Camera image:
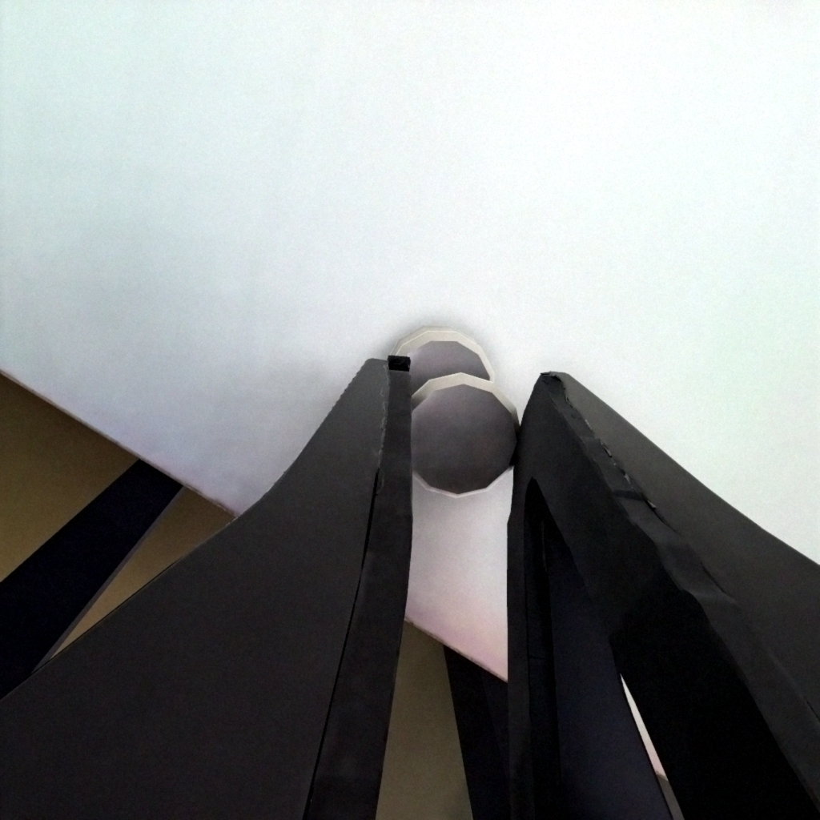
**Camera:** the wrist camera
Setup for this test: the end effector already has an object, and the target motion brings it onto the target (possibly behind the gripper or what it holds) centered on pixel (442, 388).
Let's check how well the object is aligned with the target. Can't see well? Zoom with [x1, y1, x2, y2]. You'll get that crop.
[330, 300, 560, 530]
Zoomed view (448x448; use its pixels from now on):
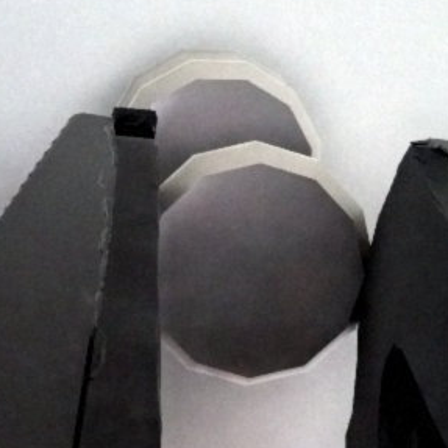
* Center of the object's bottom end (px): [248, 257]
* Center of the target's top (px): [218, 172]
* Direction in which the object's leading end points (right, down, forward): [-0.03, -0.18, 0.98]

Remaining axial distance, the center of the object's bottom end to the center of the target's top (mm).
Can't tell exactly when looking along the axis: probably 6 to 17 mm. A look from the side would settle it.
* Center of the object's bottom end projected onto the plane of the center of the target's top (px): [233, 223]

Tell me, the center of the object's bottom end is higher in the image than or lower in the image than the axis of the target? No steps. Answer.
Lower

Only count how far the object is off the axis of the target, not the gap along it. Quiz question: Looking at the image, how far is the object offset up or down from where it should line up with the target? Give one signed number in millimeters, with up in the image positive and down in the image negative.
-4.0 mm

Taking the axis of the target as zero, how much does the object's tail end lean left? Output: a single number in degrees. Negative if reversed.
1

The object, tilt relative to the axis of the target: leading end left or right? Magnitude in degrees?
Right, 1 degree

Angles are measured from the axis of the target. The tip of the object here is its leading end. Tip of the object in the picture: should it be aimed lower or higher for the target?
higher

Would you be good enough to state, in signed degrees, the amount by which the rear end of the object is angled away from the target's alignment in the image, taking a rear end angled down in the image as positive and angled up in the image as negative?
-4°
